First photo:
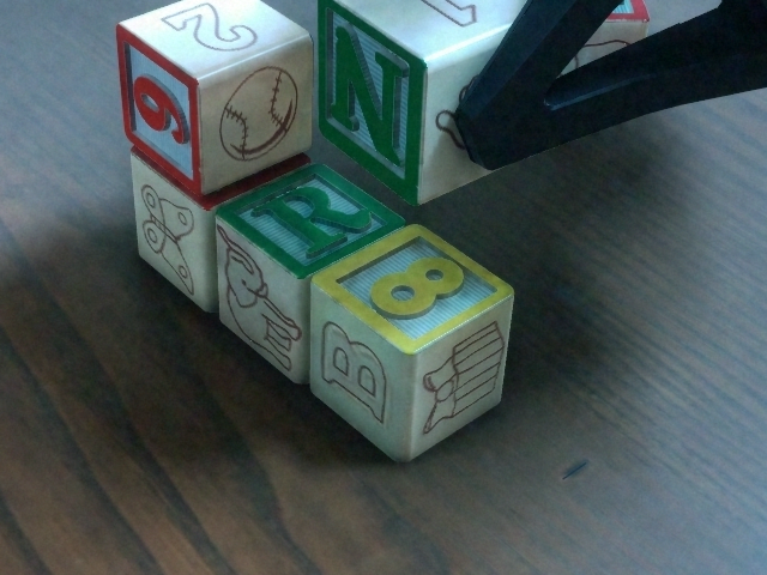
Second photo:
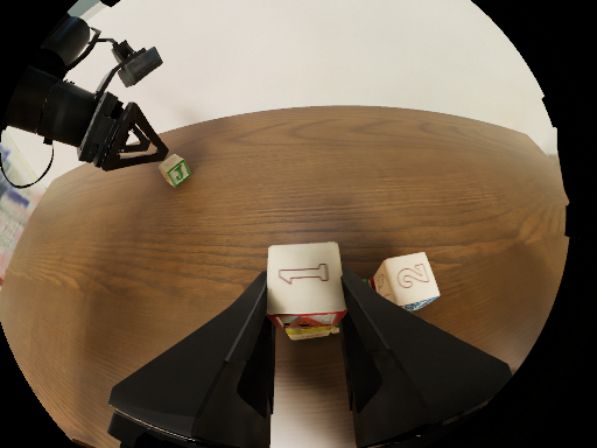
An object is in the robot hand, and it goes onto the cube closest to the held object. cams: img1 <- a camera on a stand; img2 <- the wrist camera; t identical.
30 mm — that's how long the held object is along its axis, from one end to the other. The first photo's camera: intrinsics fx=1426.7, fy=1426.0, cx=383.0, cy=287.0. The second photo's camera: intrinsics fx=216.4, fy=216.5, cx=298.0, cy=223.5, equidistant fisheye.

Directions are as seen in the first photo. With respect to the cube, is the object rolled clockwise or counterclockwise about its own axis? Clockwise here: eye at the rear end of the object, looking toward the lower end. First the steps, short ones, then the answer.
Across its lower end, its midline runs from (365, 171) to (491, 117)
Matched to the cube, that would run from (369, 174) to (487, 115)
So it's rolled about 4° clockwise
So: Clockwise
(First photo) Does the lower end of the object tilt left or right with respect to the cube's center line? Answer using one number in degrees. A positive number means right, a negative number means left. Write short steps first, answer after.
Lower end at (430, 144)
20 mm back along its center line: (435, 49)
If it were straight, that would be at (437, 48)
The difference has a component of 1.6 px left
At about 5.73 px/mm, that's 1.6 / 5.73 = 0.3 mm
Its rear end leans asin(0.3 / 20) = 1° that way, so its lower end points right
So: 1
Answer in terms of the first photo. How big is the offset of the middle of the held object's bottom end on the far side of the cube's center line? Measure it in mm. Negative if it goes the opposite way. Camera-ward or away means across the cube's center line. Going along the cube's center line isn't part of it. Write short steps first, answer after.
The first photo: lower end at (430, 144), cube at (412, 284)
The second photo: lower end at (306, 299), cube at (307, 310)
Let g be the gap along the axis, d the offset away from the first photo's camera, and s the offset to the right in the first photo
s ≈ 1.4 mm
In the first photo it looks 25.9 mm out along the axis: 0.77 g + 0.63 d = 25.9
In the second photo it looks 6.0 mm out along the axis: 0.23 g - 0.65 d - 0.73 s = 6.0
Solving: g = 32.9 mm, d = 0.9 mm
So: 0.9
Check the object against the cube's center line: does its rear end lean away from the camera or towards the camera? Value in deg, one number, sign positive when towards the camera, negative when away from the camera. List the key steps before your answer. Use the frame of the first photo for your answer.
If it were straight, the object would be seen about 56° from end-on
It's seen about 56° from end-on
Its rear end leans 56 - 56 = 0°
So: 0
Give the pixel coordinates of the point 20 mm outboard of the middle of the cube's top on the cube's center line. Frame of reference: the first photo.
(418, 202)
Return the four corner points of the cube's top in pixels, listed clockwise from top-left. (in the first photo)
(304, 277), (416, 219), (521, 291), (408, 357)
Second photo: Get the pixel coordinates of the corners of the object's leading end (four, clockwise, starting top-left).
(277, 274), (332, 271), (338, 325), (277, 328)
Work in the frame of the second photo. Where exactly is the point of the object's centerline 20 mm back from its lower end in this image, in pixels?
(305, 285)
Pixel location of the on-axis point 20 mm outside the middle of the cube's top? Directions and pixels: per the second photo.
(306, 302)
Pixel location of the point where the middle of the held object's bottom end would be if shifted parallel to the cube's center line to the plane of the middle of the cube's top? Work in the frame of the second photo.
(307, 313)
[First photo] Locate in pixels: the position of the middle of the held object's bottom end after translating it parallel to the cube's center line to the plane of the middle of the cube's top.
(420, 281)
